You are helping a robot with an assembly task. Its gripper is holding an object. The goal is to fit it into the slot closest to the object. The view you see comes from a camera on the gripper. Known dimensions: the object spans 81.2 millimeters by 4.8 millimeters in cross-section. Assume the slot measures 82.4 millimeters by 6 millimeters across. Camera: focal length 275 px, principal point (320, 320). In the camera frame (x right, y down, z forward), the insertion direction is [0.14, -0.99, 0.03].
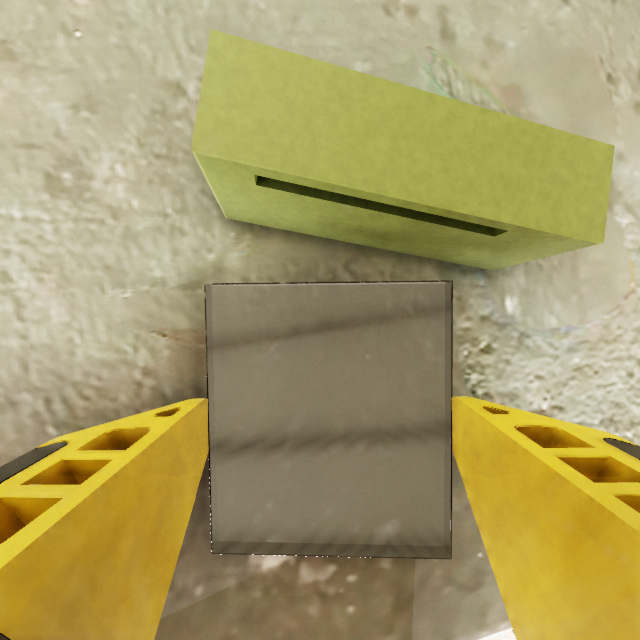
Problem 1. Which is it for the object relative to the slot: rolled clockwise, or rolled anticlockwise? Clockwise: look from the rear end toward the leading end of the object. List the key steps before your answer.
Across its leading end, its midline runs from (207, 284) to (449, 281)
Matched to the slot, that would run from (200, 281) to (439, 283)
So it's rolled about 9° anticlockwise
Answer: Anticlockwise
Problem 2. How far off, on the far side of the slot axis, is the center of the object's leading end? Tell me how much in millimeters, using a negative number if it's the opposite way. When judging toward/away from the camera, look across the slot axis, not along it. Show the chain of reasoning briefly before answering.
Leading end at (327, 282), slot at (386, 208)
Gap along the axis ≈ 25.0 mm
Pushed straight in, it lands at (338, 209)
Its miss has a component of 5.9 px further from the camera
Scale that way ≈ 1.38 px/mm
Offset = 5.9 / 1.38 = 4.3 mm
Answer: +4.3
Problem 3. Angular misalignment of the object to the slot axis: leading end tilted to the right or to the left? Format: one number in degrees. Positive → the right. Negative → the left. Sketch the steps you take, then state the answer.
Leading end at (327, 282)
50 mm back along its center line: (329, 430)
If it were straight, that would be at (305, 432)
The difference has a component of 22.4 px to the right
At about 3.0 px/mm, that's 22.4 / 3.0 = 7.5 mm
Its rear end leans asin(7.5 / 50) = 9° that way, so its leading end points to the left
Answer: -9
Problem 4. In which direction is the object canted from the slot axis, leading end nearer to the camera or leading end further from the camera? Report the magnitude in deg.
Nearer, 4°
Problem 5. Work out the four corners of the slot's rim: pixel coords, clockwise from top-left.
(254, 174), (508, 230), (494, 236), (255, 185)
